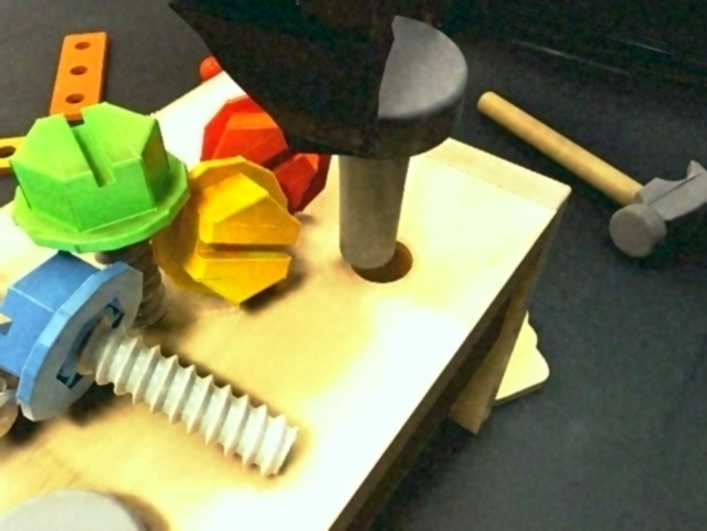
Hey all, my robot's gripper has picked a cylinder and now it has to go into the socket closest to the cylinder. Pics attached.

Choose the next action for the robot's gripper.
Tilt the cylinder's top 6° further from the camera, pivoting on its leading end. Move the cylinder 3.7 mm to the right and 0.7 mm nearer to the camera. Then push it straight in.
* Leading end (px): (367, 247)
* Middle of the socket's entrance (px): (381, 259)
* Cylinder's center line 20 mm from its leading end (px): (371, 192)
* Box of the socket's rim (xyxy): [349, 237, 412, 282]
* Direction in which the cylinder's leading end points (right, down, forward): [-0.03, 0.60, 0.80]
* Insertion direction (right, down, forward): [-0.01, 0.68, 0.73]
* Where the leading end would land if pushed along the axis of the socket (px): (366, 256)
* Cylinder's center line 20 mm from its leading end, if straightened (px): (369, 186)
